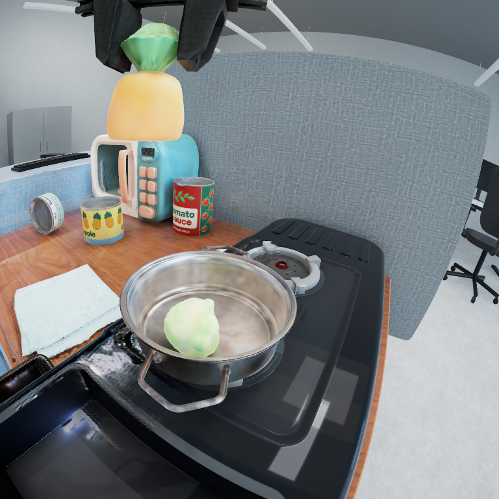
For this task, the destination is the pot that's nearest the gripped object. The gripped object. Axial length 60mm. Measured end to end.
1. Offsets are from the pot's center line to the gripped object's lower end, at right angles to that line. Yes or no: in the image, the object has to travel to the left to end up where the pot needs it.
No

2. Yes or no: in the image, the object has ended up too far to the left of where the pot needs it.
Yes

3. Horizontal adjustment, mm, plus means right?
36.0 mm

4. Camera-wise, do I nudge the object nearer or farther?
nearer
